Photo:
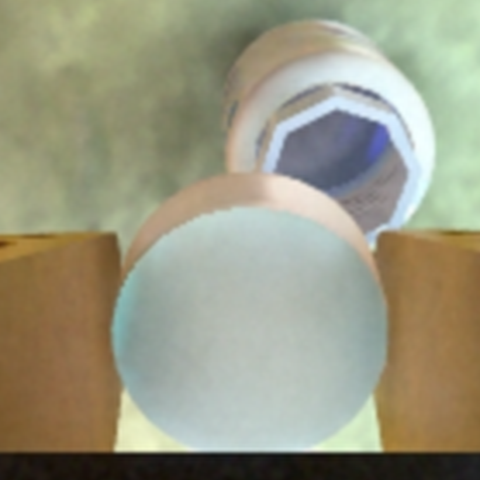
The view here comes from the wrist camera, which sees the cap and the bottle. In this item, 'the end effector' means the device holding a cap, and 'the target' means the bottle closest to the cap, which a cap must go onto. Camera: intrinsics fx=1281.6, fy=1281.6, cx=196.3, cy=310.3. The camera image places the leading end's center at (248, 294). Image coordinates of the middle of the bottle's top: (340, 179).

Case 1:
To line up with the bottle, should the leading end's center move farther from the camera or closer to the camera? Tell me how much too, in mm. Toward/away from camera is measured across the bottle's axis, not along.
0 mm

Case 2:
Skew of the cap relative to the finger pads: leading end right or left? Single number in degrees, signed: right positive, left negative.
0.1

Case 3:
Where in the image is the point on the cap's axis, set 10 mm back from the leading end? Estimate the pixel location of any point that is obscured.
(249, 336)

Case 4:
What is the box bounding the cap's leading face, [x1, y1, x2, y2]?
[120, 170, 378, 410]

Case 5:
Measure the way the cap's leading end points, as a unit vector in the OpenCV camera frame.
[0.03, -0.38, 0.93]

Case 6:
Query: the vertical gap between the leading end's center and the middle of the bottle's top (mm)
29 mm

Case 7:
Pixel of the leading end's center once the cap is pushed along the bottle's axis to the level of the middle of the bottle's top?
(239, 209)

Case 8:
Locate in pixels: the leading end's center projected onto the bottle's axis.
(374, 257)

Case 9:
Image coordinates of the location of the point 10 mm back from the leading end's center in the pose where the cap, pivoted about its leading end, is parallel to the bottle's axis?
(253, 333)

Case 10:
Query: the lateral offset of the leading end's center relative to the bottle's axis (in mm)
12 mm
